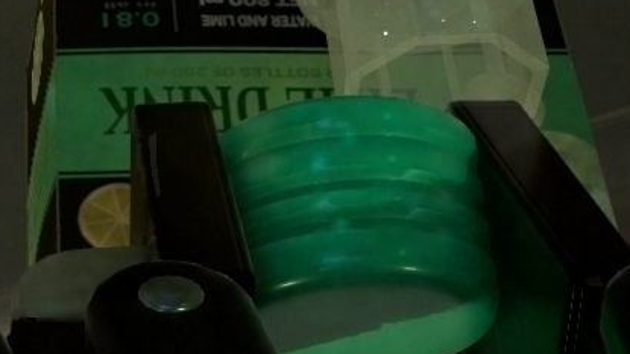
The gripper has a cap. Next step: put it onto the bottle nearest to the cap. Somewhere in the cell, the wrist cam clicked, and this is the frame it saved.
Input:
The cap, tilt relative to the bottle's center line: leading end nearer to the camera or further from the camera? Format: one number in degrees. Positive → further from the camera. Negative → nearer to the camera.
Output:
-8
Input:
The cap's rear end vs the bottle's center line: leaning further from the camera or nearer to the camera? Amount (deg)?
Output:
Further, 8°
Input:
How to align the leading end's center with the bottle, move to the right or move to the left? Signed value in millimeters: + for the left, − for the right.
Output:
-10.6
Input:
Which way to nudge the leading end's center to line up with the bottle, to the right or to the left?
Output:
Right
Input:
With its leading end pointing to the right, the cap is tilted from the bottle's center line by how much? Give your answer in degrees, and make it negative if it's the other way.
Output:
2
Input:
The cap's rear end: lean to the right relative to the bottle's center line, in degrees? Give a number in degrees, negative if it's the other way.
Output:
-2
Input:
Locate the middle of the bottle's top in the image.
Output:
[442, 95]
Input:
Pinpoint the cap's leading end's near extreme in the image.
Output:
[321, 91]
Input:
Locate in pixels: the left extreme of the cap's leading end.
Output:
[201, 169]
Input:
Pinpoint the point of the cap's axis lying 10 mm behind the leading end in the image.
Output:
[347, 253]
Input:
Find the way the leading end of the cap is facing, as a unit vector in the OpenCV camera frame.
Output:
[0.01, -0.85, 0.52]
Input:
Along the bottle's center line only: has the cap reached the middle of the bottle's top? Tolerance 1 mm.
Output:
No
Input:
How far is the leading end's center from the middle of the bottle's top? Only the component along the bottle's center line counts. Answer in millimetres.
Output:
6.4 mm
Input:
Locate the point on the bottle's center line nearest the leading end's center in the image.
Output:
[453, 151]
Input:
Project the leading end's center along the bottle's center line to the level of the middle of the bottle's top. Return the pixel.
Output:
[329, 99]
